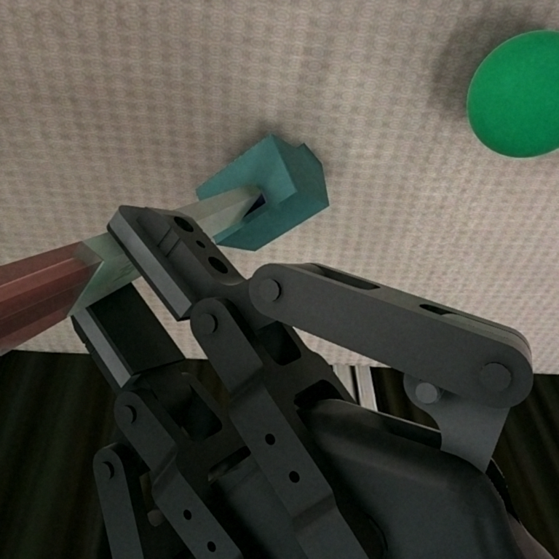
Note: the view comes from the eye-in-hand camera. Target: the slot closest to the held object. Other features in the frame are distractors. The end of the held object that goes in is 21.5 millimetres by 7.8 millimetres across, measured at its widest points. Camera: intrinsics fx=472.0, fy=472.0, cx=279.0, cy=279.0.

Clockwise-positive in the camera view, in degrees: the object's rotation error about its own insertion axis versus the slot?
-19°
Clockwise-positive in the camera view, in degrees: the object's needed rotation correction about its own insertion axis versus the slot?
19°
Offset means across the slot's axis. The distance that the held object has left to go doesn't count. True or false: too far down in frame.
False
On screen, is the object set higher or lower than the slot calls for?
higher
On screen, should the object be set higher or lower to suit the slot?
lower
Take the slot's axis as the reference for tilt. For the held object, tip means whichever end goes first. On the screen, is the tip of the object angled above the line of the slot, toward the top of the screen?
Yes
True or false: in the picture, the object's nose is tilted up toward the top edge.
True
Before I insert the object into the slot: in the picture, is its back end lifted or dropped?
Dropped
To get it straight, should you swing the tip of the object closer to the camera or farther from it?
closer
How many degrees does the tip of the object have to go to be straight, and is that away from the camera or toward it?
22°, toward the camera
